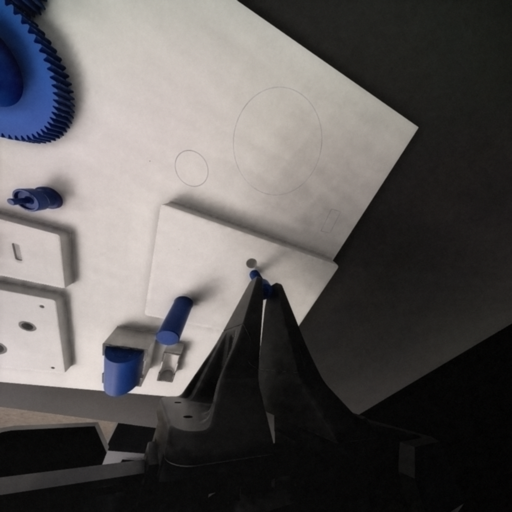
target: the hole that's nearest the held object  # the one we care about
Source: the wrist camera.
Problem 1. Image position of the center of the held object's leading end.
x=254, y=273
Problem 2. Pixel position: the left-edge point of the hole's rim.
x=246, y=264
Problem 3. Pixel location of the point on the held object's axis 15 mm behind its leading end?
x=258, y=282
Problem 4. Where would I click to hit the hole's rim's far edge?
x=252, y=268
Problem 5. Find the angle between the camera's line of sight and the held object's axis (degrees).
30
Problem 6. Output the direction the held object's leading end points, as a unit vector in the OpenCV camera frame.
[-0.26, -0.33, 0.91]
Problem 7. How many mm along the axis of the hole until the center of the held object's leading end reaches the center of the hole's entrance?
2.6 mm
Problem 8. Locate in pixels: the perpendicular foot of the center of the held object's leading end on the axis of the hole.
x=252, y=265
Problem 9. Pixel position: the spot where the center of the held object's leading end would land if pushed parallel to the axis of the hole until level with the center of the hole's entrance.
x=253, y=272
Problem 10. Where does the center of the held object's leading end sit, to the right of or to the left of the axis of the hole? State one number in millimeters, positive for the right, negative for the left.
+0.6
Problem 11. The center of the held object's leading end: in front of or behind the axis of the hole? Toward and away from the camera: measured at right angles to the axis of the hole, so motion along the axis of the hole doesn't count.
Behind
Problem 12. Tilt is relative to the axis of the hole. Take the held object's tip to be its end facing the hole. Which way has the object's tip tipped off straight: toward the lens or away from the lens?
Away from the lens, by 4°.
